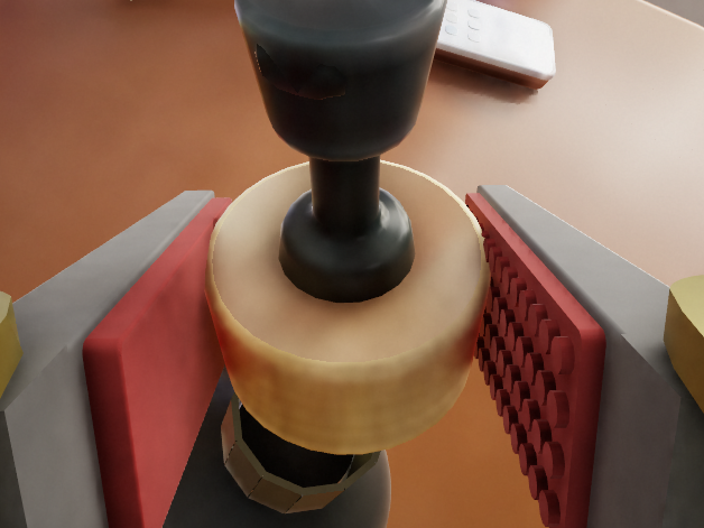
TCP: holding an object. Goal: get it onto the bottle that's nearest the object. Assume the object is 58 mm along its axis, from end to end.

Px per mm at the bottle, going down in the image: 4.9

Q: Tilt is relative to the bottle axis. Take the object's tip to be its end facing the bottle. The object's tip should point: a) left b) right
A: a

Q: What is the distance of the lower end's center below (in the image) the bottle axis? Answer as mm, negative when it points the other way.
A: 0.2
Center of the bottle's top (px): (311, 412)
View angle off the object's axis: 34°
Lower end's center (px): (349, 344)

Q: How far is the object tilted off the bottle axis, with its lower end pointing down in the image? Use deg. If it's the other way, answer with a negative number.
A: 10

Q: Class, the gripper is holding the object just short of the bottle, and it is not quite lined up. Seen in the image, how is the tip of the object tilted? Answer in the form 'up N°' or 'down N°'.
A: down 10°
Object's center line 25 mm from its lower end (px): (346, 233)
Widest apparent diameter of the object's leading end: 244 px
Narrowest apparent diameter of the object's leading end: 204 px
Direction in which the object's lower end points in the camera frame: [0.01, 0.64, 0.77]
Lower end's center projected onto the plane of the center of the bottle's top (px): (302, 412)
